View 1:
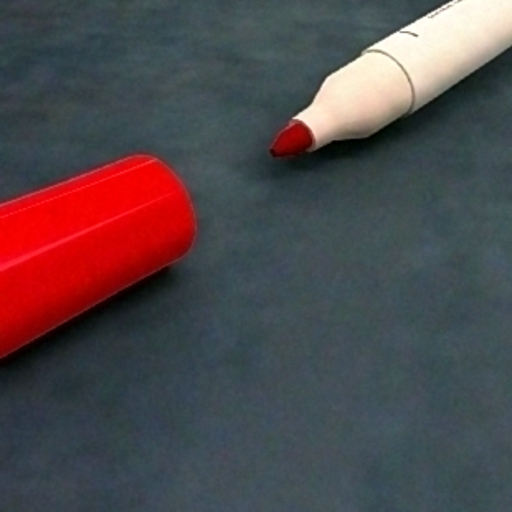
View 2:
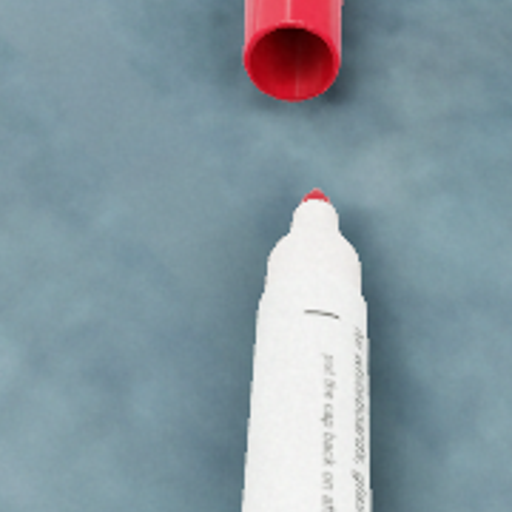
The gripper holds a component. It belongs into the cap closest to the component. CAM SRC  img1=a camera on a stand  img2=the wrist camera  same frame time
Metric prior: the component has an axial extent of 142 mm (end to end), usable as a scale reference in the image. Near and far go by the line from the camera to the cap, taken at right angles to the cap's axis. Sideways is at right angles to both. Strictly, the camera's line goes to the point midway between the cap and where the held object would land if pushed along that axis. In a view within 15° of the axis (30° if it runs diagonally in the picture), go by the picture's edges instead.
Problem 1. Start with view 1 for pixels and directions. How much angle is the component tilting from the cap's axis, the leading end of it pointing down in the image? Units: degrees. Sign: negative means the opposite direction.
7

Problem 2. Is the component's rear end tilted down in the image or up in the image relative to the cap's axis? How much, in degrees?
up, 7°

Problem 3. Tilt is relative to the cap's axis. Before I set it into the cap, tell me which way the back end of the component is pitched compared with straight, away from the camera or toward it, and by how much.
Toward the camera by 7°

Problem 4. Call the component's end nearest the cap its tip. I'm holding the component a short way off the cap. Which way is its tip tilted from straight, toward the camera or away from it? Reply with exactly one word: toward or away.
away

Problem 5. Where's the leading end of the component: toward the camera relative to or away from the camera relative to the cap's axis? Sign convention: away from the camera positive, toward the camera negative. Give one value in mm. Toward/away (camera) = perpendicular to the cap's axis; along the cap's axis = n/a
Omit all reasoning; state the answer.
5.4

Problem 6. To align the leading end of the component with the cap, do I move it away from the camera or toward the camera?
toward
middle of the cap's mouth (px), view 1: [157, 206]
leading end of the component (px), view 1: [273, 153]
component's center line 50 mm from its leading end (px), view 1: [465, 34]
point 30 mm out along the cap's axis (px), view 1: [319, 132]
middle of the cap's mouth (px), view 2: [291, 63]
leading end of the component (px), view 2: [316, 193]
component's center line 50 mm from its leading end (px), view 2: [308, 449]
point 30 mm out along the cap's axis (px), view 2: [287, 204]
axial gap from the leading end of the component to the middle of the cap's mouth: 24.4 mm
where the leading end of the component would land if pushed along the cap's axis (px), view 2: [317, 81]
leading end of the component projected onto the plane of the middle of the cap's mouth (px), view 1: [136, 215]
